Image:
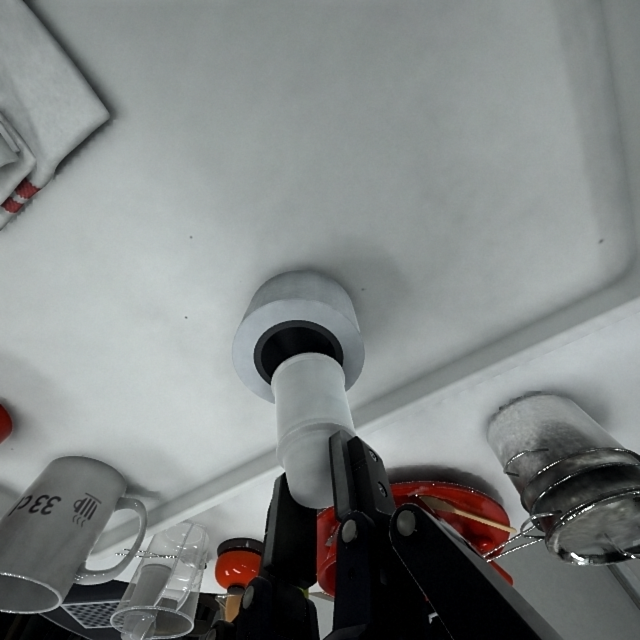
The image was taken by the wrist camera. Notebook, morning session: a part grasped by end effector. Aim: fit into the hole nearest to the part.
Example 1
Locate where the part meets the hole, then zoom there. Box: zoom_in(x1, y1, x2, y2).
zoom_in(140, 260, 440, 560)
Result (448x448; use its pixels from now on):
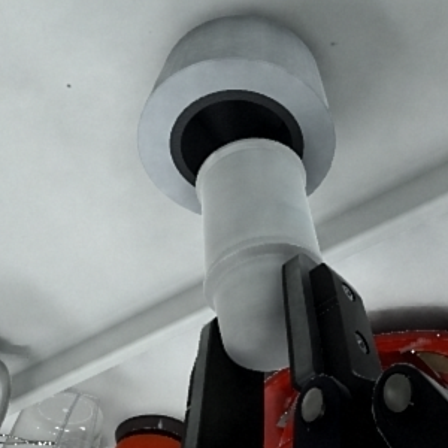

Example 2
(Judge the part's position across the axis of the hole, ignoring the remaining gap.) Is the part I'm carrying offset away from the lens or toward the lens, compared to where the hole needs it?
It's offset away from the lens.

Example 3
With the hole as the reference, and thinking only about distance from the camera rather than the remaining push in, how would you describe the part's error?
Further from the camera than the target

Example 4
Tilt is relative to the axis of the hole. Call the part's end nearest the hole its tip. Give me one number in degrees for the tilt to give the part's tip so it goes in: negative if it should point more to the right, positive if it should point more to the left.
-6°
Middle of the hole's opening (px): (236, 148)
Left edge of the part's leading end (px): (196, 184)
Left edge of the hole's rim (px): (180, 146)
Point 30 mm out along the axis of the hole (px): (233, 197)
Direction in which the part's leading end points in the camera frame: [-0.13, -0.49, 0.86]
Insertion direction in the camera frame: [-0.02, -0.47, 0.88]
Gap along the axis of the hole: 7.9 mm
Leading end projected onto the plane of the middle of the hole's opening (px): (251, 170)
